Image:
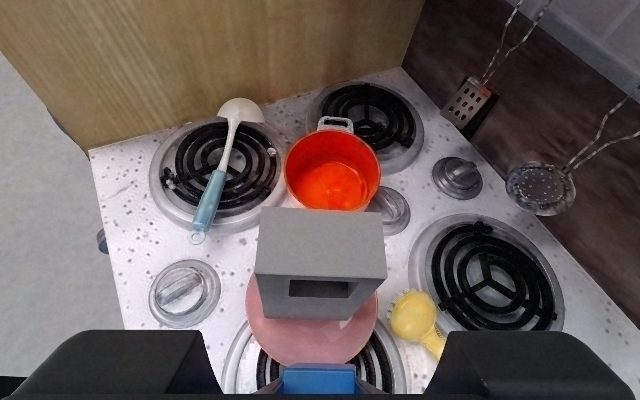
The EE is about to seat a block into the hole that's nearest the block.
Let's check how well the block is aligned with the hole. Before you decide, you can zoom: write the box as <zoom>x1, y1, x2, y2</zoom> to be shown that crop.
<zoom>230, 220, 410, 400</zoom>
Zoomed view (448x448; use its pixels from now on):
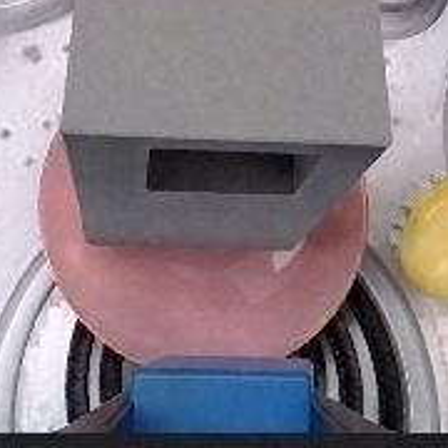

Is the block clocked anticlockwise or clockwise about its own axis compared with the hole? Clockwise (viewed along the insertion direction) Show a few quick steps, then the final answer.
Across its leading end, its midline runs from [146, 360] to [312, 364]
Matched to the hole, that would run from [145, 361] to [310, 362]
So it's rolled about 12° anticlockwise
Answer: Anticlockwise

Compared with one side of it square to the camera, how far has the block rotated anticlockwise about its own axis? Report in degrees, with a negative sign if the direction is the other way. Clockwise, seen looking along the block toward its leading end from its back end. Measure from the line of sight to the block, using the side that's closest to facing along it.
6

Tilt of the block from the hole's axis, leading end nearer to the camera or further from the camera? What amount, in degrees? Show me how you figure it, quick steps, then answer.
If it were straight, the block would be seen about 87° from end-on
It's seen about 95° from end-on
Its back end leans 95 - 87 = 8° further from the camera, so its leading end points nearer to the camera
Answer: Nearer, 8 degrees

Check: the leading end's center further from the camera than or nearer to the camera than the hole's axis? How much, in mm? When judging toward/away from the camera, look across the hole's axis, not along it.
Nearer, 3.6 mm

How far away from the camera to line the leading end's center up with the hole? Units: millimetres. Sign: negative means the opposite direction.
3.6

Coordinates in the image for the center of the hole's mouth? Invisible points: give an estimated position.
[227, 173]

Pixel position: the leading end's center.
[228, 362]

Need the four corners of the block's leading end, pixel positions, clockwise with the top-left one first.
[129, 367], [161, 354], [313, 357], [311, 372]

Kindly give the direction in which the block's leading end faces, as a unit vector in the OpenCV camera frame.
[0.01, -0.92, 0.38]

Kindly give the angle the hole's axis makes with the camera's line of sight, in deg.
75 degrees

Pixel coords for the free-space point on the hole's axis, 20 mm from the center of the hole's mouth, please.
[227, 276]

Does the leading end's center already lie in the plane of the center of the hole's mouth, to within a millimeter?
No

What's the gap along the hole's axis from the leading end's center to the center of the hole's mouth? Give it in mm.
35.0 mm

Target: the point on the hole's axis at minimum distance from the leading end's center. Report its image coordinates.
[226, 363]

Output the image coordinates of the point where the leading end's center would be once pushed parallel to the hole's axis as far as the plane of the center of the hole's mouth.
[229, 169]
